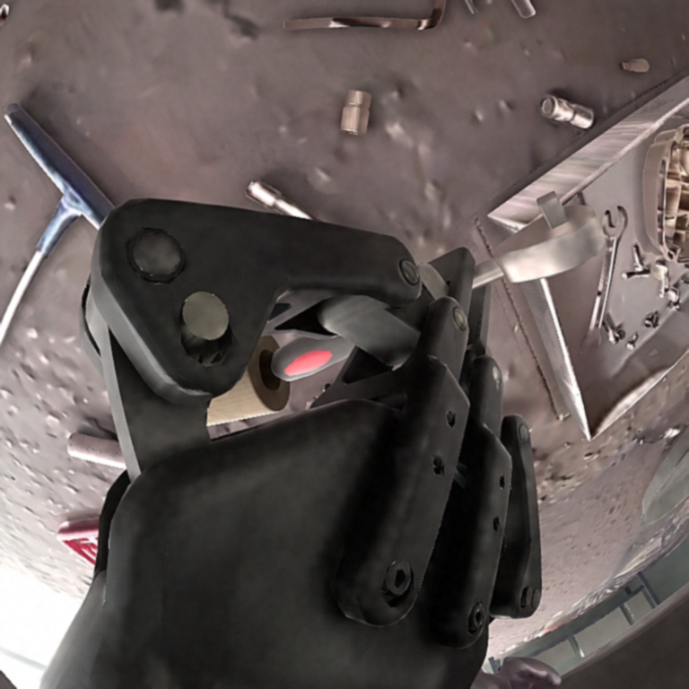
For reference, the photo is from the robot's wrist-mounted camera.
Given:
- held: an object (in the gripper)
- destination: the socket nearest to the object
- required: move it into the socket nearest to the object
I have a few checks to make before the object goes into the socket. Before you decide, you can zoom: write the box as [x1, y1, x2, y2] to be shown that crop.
[240, 300, 410, 470]
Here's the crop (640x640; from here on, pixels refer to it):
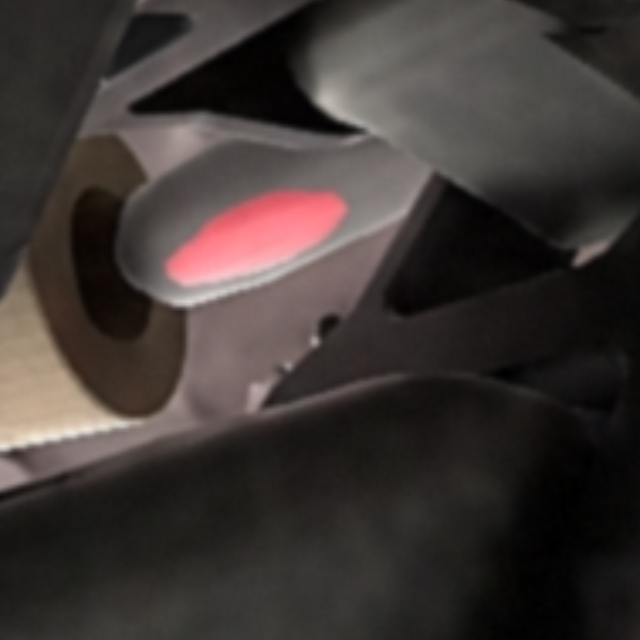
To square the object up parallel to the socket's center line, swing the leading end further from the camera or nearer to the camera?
Nearer
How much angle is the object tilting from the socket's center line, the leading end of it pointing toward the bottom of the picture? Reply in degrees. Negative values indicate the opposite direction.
+6
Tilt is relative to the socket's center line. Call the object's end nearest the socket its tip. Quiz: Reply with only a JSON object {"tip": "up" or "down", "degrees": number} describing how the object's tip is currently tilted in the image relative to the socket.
{"tip": "down", "degrees": 6}
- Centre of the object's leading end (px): x=144, y=256
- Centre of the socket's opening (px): x=112, y=264
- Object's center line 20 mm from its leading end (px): x=232, y=215
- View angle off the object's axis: 37°
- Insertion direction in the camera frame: [-0.93, 0.25, 0.26]
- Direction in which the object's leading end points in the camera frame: [-0.68, 0.30, 0.66]
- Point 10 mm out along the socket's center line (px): x=175, y=247
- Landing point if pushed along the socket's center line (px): x=113, y=264
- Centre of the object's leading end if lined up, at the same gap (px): x=144, y=255
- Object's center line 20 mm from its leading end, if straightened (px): x=277, y=221
